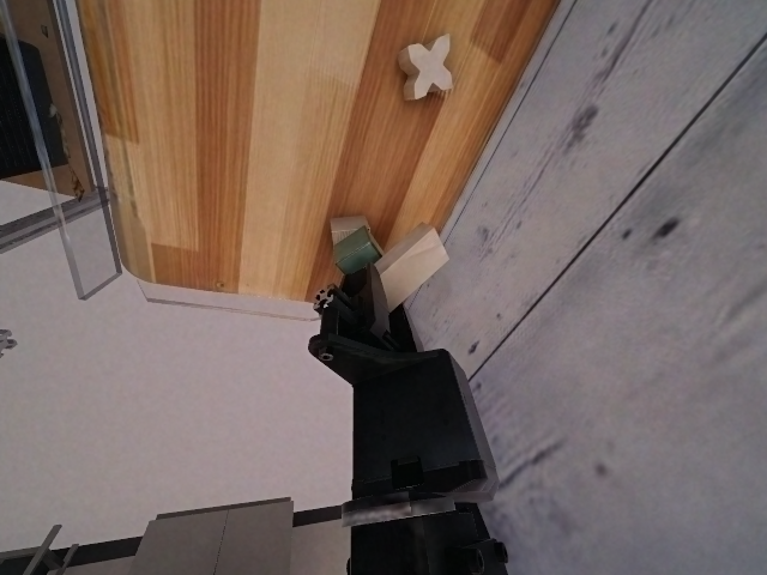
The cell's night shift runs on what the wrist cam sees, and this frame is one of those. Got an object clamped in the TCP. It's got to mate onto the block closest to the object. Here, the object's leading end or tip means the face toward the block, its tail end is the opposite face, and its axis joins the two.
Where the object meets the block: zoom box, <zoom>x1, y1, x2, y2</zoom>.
<zoom>310, 140, 530, 360</zoom>
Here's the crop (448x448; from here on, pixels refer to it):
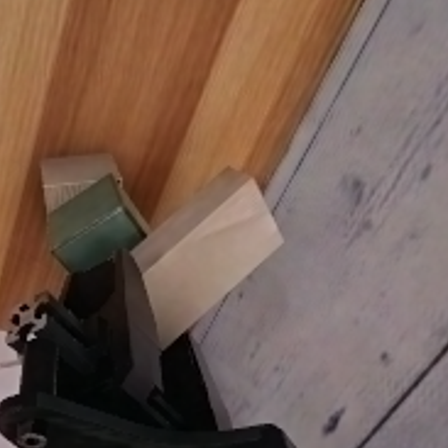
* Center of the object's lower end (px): (145, 286)
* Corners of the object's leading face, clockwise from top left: (14, 353), (227, 164), (259, 227), (71, 396)
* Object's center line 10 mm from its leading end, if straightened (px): (152, 303)
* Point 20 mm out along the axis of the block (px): (119, 290)
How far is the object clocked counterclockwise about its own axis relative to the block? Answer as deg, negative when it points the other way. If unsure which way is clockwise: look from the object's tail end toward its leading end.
1.1
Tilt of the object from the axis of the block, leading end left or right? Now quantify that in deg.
Left, 15.6 degrees
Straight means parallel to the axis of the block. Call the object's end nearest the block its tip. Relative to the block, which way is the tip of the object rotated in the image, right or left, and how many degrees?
Left, 15.6 degrees
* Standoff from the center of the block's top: 12.6 mm
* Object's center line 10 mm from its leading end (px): (159, 299)
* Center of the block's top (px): (109, 258)
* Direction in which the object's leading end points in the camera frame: [-0.45, -0.46, 0.76]
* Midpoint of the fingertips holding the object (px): (135, 306)
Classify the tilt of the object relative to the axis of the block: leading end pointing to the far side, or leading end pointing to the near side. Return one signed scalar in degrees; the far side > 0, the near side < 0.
0.6
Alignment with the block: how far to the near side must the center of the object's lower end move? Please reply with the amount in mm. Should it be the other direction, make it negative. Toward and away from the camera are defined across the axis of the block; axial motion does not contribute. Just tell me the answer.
6.9
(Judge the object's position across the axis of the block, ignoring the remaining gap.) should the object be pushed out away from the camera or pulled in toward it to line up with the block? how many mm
pulled in toward the camera, 6.9 mm
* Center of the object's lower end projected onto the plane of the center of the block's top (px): (138, 266)
